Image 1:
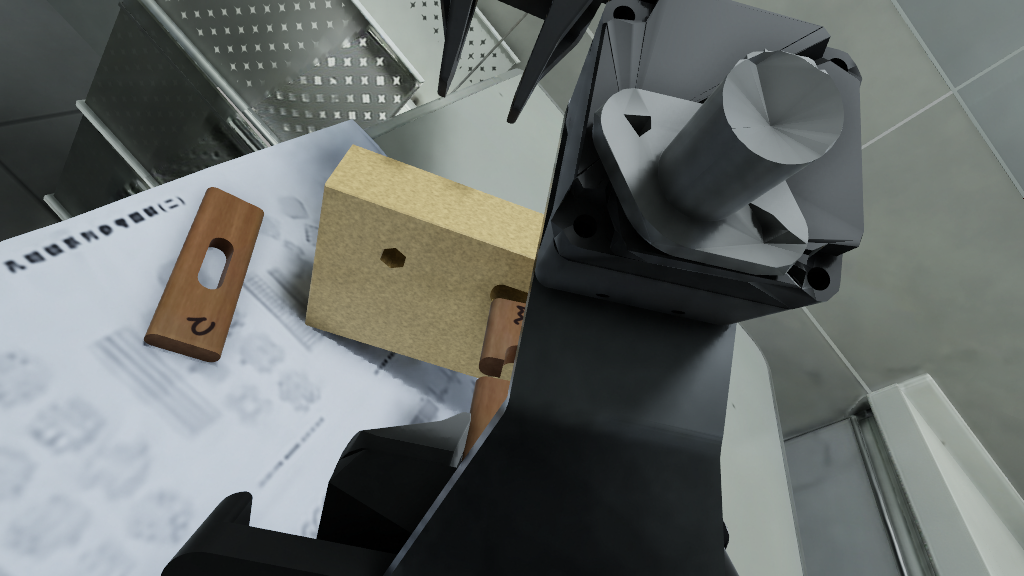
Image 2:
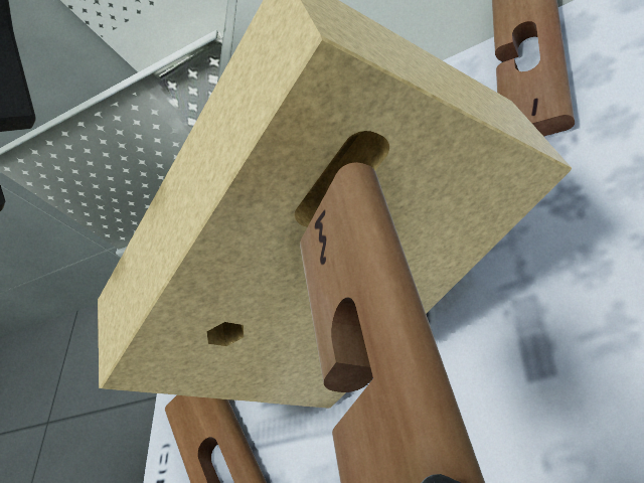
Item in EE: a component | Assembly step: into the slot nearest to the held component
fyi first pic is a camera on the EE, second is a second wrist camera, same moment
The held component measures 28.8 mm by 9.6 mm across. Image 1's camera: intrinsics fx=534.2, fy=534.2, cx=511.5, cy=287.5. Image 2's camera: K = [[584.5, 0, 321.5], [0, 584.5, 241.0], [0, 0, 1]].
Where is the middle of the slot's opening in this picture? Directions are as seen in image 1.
(523, 302)

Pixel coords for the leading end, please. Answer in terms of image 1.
(522, 311)

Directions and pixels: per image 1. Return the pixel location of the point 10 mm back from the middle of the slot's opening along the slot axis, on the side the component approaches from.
(521, 316)

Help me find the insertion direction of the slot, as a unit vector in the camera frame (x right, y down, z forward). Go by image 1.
[0.10, -0.66, 0.75]

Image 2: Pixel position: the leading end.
(336, 212)

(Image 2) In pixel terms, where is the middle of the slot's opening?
(340, 183)

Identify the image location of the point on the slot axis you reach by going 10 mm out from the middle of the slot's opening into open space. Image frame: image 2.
(352, 209)

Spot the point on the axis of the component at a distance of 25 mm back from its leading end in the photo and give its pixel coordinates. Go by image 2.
(356, 291)

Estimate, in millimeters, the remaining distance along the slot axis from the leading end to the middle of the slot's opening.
11 mm

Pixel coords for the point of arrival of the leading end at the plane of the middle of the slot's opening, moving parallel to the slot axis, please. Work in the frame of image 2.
(323, 181)

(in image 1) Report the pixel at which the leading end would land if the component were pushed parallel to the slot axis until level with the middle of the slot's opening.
(524, 294)

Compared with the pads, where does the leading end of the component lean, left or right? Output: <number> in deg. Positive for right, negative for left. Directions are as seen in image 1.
0

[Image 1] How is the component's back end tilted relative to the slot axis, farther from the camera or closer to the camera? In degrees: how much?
8° closer

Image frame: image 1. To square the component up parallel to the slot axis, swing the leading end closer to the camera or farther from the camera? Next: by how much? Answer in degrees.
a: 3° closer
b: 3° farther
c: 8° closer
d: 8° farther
c

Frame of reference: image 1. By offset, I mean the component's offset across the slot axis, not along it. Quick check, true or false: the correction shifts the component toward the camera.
False

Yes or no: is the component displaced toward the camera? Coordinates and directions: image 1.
Yes

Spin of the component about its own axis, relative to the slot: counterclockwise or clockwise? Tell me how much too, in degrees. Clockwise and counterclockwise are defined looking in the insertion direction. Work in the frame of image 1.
9° counterclockwise

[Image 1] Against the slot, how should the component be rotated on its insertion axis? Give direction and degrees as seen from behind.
Clockwise 9°

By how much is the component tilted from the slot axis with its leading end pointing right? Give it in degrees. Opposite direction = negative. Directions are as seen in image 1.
0

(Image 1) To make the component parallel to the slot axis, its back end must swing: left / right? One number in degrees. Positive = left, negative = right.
0
